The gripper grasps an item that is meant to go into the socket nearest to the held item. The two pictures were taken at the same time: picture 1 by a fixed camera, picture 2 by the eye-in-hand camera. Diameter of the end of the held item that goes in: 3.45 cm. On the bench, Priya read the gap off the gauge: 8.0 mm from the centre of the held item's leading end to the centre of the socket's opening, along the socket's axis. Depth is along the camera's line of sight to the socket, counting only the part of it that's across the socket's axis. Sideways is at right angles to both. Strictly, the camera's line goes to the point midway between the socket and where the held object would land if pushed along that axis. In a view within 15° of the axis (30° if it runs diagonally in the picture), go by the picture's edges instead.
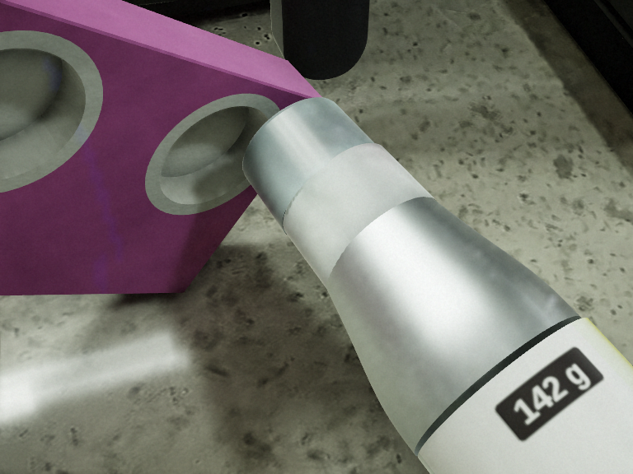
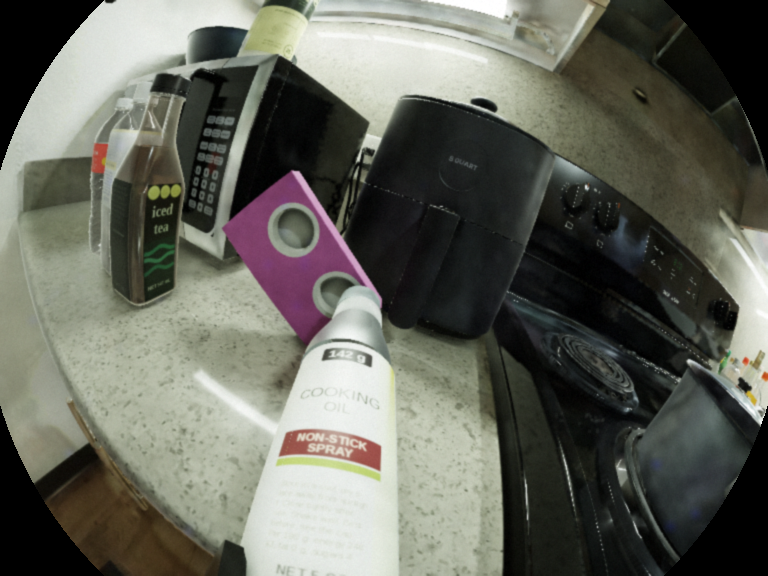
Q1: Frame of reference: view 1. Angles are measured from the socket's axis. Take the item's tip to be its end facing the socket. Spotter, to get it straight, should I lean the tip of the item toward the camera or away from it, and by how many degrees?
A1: Away from the camera, 3.2°
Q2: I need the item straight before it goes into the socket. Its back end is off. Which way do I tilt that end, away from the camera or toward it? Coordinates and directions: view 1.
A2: Toward the camera.
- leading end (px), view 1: [289, 139]
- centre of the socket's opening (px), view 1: [217, 157]
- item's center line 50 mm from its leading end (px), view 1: [397, 267]
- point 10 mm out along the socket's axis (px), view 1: [235, 180]
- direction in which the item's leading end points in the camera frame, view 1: [-0.58, -0.72, 0.39]
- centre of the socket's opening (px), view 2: [338, 296]
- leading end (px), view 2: [360, 303]
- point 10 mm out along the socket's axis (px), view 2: [336, 301]
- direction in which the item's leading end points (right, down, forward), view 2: [0.01, -0.42, 0.91]
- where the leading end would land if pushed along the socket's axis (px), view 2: [360, 299]
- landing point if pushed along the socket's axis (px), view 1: [274, 121]
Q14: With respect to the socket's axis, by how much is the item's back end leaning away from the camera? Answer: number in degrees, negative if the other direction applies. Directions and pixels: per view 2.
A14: +3.3
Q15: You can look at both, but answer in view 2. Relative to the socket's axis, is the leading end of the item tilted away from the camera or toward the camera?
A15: toward
